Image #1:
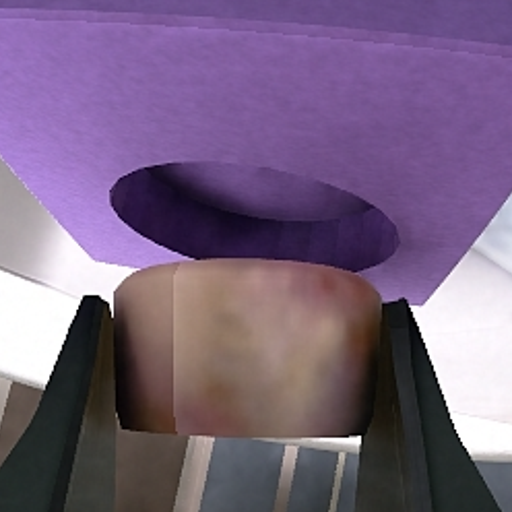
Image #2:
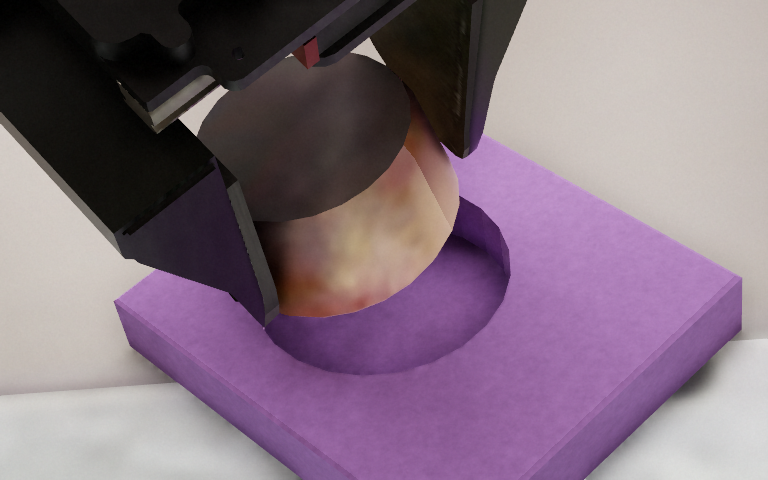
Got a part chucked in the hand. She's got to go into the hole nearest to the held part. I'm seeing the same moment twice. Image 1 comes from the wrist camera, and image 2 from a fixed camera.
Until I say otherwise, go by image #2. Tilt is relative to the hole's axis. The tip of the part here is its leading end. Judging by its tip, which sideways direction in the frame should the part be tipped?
Left
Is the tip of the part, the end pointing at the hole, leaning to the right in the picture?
Yes
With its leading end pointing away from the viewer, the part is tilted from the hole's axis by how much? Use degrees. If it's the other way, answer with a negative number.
+3
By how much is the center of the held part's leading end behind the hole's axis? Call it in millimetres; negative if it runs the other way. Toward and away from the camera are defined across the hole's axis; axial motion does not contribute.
+8.5
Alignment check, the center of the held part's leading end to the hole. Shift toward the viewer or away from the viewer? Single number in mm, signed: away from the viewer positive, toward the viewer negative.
-8.5
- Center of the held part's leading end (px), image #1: x=248, y=292
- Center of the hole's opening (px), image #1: x=252, y=231
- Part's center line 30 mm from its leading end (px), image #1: x=242, y=436
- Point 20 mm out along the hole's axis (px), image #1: x=234, y=328
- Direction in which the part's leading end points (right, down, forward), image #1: [0.05, -0.88, 0.47]
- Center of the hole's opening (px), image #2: x=380, y=274
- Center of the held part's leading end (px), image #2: x=340, y=222
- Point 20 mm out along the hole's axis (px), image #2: x=367, y=210
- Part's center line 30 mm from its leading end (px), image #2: x=300, y=132
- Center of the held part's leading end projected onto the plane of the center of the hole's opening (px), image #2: x=346, y=253
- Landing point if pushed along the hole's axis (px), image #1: x=255, y=248
